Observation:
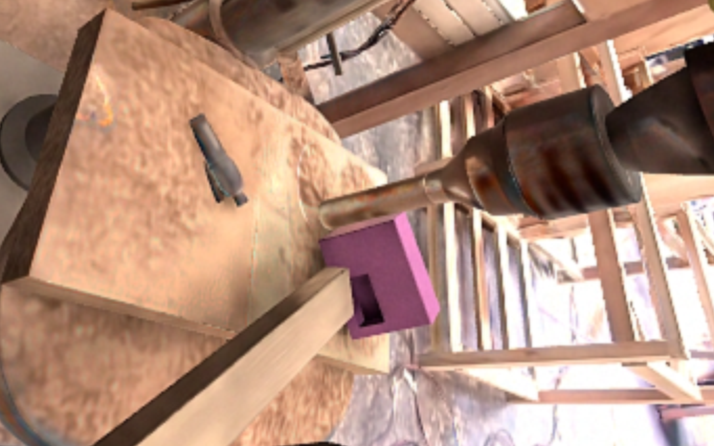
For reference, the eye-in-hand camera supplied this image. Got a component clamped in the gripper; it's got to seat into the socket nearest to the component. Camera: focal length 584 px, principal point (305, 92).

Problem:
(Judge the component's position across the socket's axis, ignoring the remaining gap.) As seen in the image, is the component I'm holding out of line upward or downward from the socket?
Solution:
upward

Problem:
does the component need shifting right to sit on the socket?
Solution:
yes

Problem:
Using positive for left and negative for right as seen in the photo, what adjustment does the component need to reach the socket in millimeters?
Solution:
-8.4 mm

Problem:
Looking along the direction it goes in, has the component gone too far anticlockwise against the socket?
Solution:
No

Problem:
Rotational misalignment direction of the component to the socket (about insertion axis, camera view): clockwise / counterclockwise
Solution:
clockwise

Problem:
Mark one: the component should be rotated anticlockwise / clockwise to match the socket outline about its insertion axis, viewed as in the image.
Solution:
anticlockwise
